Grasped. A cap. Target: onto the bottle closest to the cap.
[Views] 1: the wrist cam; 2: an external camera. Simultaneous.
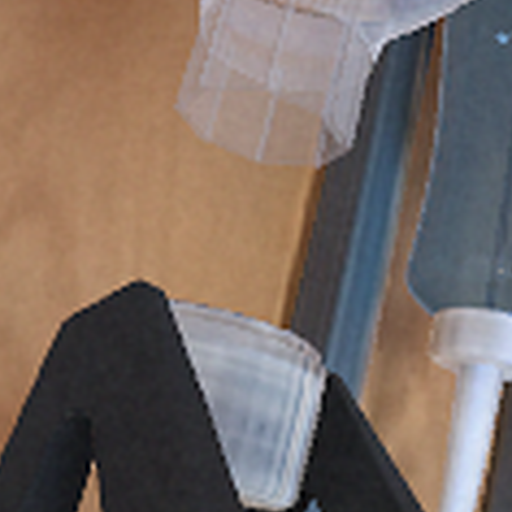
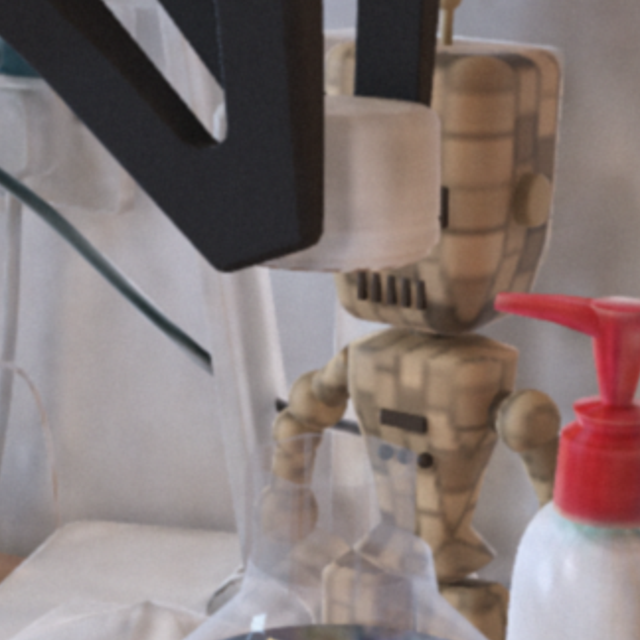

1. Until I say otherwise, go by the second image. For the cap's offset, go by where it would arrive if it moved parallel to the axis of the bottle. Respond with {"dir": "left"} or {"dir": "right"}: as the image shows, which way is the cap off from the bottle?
{"dir": "left"}
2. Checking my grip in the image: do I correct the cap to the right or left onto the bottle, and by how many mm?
Right, 1.6 mm
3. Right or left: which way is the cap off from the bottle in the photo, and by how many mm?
Left, 1.6 mm
